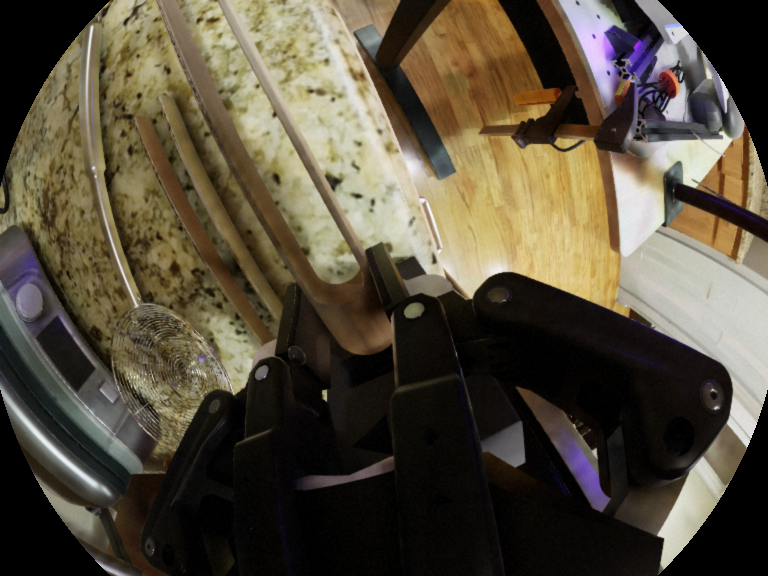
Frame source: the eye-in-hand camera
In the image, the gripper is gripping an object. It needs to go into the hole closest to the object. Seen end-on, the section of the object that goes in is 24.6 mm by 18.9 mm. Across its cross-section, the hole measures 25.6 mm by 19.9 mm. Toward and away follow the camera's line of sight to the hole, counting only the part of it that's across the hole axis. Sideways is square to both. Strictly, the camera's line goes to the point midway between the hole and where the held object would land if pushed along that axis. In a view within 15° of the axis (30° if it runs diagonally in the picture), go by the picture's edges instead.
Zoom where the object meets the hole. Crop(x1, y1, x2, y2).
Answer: crop(220, 140, 530, 450)
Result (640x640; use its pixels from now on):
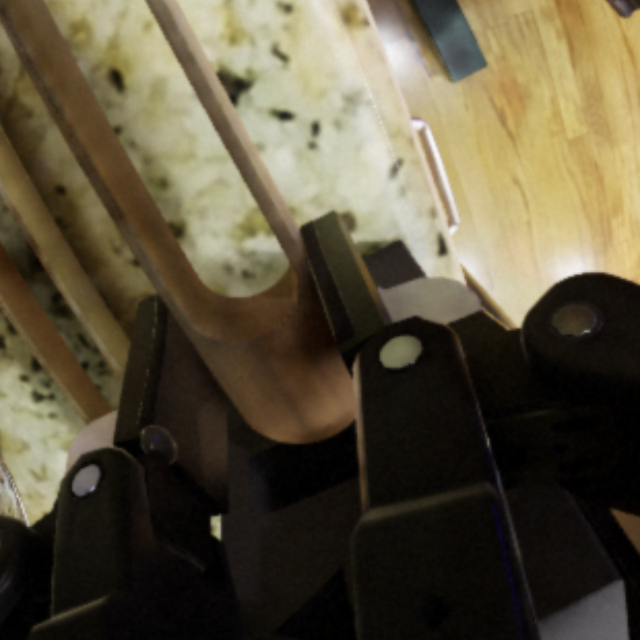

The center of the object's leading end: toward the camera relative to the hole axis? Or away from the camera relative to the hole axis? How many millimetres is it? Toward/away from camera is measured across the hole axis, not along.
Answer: away, 1 mm
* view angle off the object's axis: 54.9 degrees
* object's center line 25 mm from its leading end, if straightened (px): [266, 319]
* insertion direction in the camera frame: [0.42, 0.77, 0.47]

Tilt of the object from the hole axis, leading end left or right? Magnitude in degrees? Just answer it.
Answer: left, 1.0 degrees
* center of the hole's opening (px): [300, 465]
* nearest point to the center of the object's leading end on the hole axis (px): [283, 442]
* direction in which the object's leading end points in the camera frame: [0.42, 0.79, 0.45]
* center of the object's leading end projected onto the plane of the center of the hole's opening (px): [340, 434]

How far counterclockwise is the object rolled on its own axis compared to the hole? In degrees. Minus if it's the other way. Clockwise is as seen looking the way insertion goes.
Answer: -0.5

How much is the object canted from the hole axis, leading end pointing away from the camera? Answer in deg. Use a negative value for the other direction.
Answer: -1.3
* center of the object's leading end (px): [324, 410]

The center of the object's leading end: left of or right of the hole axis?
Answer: right

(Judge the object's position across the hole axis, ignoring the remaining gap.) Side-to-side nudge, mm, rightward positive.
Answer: -11 mm
